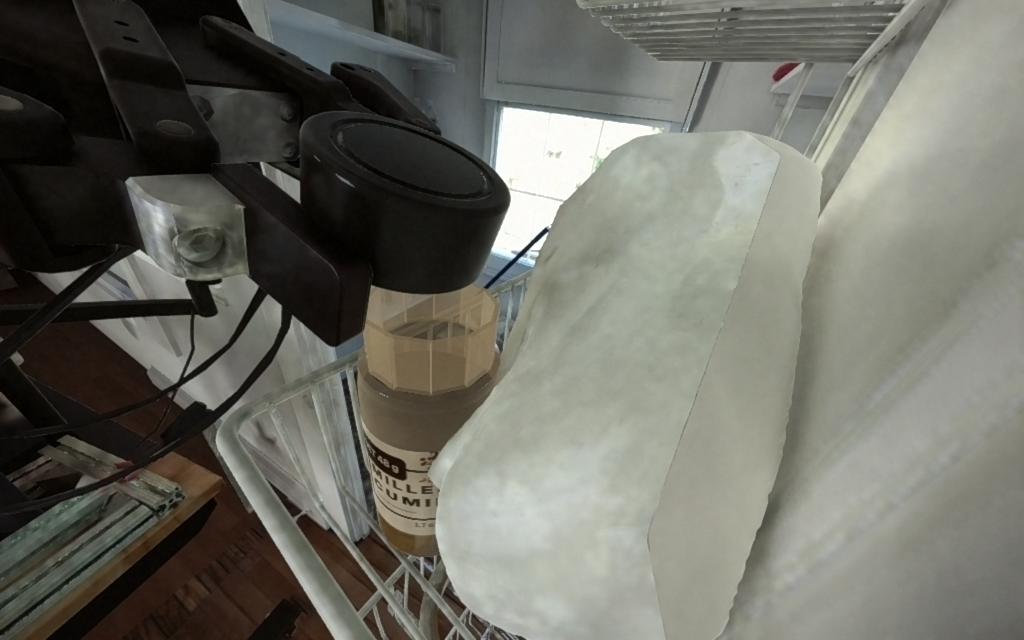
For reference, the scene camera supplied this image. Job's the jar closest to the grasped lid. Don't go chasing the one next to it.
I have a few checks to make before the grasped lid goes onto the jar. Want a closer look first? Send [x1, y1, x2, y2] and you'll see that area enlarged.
[280, 90, 620, 430]
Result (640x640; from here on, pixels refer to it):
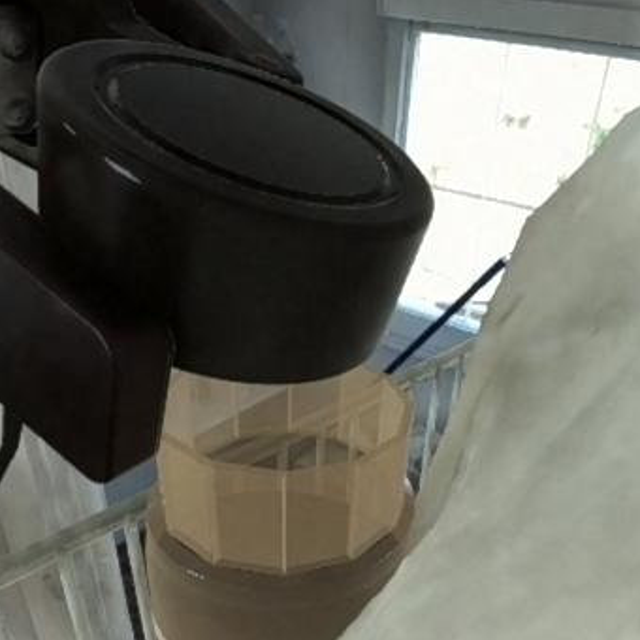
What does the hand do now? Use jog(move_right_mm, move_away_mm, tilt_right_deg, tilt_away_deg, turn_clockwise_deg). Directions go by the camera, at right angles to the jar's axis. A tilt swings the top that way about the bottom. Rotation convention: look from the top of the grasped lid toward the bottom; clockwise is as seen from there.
jog(7.0, -3.5, -13, 12, 0)
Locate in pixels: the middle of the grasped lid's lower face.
(231, 276)
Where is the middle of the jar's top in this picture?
(285, 400)
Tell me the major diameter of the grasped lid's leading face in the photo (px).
356 px
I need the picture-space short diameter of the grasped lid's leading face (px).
177 px
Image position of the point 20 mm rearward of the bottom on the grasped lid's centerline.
(261, 129)
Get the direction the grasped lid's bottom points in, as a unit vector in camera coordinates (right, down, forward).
[-0.38, 0.70, 0.61]
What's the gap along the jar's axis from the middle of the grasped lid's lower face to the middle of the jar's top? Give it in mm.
17.3 mm
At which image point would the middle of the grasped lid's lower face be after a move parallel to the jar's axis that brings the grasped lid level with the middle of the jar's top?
(236, 389)
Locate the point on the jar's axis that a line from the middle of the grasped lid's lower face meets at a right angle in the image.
(285, 287)
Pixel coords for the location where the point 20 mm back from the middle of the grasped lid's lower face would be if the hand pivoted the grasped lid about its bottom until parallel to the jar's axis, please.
(222, 112)
